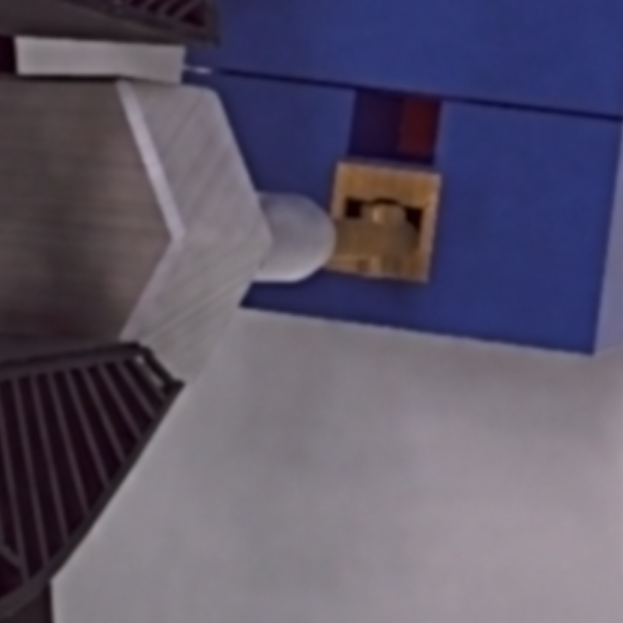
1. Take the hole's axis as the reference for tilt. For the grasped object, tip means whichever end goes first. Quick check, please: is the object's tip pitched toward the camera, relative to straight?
Yes
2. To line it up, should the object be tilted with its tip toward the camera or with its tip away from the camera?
Tilt it 15° with its tip away from the camera.
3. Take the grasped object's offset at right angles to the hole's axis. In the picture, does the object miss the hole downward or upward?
It misses downward in the picture.
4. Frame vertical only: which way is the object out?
Toward the bottom
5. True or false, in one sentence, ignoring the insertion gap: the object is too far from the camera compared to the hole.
False, it is not too far from the camera.
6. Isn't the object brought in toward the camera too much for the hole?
Yes
